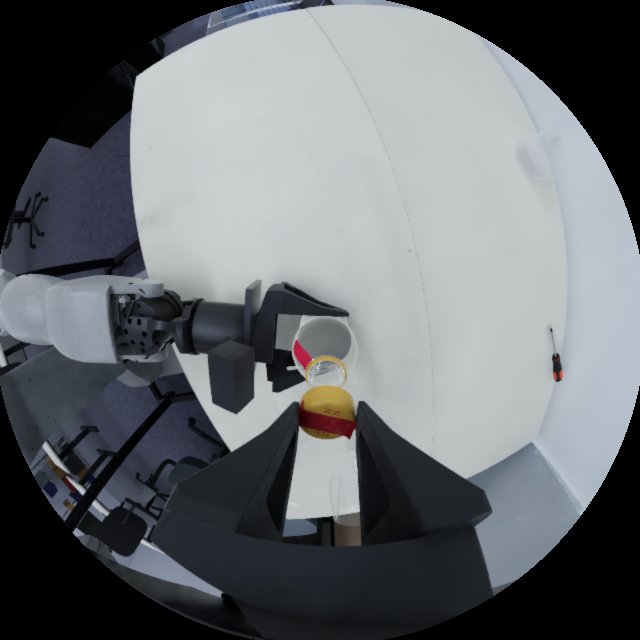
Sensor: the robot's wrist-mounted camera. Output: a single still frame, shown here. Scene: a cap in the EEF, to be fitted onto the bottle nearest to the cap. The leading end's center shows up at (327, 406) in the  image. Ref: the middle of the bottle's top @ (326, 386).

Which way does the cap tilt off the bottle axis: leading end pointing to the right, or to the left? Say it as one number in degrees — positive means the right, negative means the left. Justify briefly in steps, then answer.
Leading end at (327, 406)
10 mm back along its center line: (326, 419)
If it were straight, that would be at (327, 418)
The difference has a component of 0.6 px to the left
At about 1.98 px/mm, that's 0.6 / 1.98 = 0.3 mm
Its tail end leans asin(0.3 / 10) = 2° that way, so its leading end points to the right
Answer: 2

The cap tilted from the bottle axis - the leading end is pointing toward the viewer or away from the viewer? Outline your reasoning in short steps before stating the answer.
If it were straight, the cap would be seen about 38° from end-on
It's seen about 44° from end-on
Its tail end leans 44 - 38 = 6° away from the viewer, so its leading end points toward the viewer
Answer: Toward

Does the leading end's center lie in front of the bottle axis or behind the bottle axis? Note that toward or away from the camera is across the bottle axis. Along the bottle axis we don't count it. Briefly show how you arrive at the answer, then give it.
Leading end at (327, 406), bottle at (326, 386)
Gap along the axis ≈ 33.3 mm
Pushed straight on, it lands at (326, 375)
Its miss has a component of 10.4 px toward the viewer
Scale that way ≈ 1.24 px/mm
Offset = 10.4 / 1.24 = 8.4 mm
Answer: In front

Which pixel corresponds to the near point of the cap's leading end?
(326, 385)

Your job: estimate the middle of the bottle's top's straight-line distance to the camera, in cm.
15.7 cm

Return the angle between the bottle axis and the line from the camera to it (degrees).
33

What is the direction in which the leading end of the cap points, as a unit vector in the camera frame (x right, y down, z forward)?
[0.04, -0.37, 0.93]

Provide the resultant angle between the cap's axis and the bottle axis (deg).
6
